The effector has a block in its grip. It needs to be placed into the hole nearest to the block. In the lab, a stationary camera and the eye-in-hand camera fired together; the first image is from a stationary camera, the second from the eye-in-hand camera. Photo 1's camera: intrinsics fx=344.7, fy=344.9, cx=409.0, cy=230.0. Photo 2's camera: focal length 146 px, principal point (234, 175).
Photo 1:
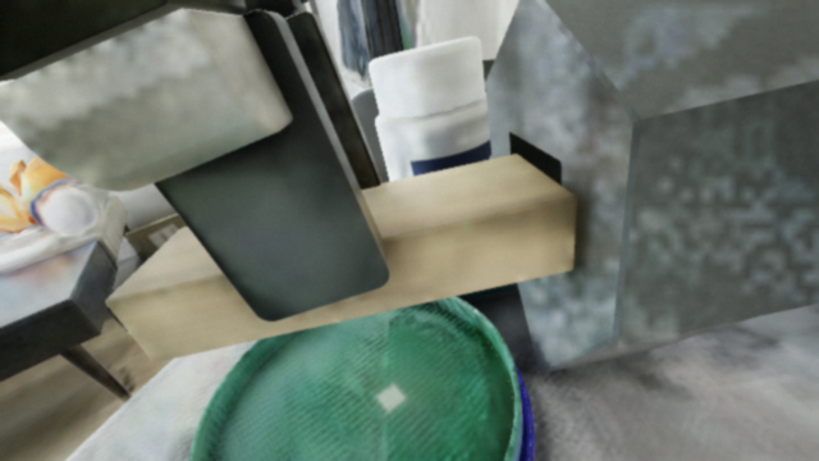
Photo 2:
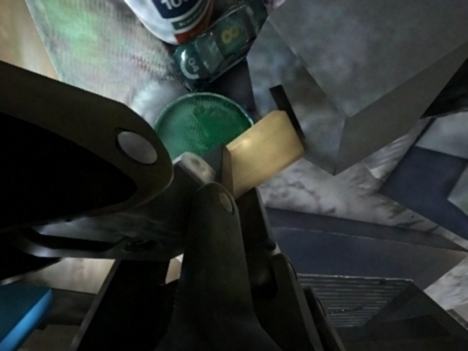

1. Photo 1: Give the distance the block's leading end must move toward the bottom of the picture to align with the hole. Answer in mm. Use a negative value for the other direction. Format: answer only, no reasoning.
-5.6

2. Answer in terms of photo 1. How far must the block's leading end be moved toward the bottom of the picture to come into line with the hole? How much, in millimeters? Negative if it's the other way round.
-5.6

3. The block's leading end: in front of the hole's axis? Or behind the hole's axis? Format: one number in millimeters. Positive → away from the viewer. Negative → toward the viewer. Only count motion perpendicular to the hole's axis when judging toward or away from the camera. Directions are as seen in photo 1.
-7.8

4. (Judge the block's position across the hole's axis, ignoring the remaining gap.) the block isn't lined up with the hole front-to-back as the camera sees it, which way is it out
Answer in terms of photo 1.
forward, toward the camera

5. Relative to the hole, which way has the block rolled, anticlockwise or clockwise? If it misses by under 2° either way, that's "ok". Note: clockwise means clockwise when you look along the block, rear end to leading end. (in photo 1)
ok

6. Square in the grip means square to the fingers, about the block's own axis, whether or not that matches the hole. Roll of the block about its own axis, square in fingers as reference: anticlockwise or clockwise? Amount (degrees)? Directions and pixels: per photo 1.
Anticlockwise, 3°

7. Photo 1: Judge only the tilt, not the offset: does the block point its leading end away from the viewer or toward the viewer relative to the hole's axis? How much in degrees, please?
Away, 1°

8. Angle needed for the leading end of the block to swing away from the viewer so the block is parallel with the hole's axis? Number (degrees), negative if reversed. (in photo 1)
-1

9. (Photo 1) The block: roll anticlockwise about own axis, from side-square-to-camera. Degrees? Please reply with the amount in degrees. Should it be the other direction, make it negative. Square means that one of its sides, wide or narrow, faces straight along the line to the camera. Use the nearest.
-29
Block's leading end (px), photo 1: (543, 205)
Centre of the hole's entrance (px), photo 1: (532, 180)
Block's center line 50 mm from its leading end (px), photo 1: (297, 259)
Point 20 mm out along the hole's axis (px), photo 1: (443, 199)
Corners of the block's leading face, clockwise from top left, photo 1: (517, 152), (578, 196), (575, 271), (520, 211)
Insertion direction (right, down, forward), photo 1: [0.98, -0.22, -0.02]
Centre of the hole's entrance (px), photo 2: (287, 113)
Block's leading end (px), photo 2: (290, 131)
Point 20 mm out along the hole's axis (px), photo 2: (252, 138)
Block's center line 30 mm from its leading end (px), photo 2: (243, 164)
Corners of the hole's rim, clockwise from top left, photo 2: (268, 88), (281, 84), (306, 139), (290, 133)
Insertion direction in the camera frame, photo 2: [0.82, -0.55, -0.17]
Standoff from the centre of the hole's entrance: 1.7 mm
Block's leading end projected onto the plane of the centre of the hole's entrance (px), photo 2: (293, 129)
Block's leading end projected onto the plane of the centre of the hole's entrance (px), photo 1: (551, 203)
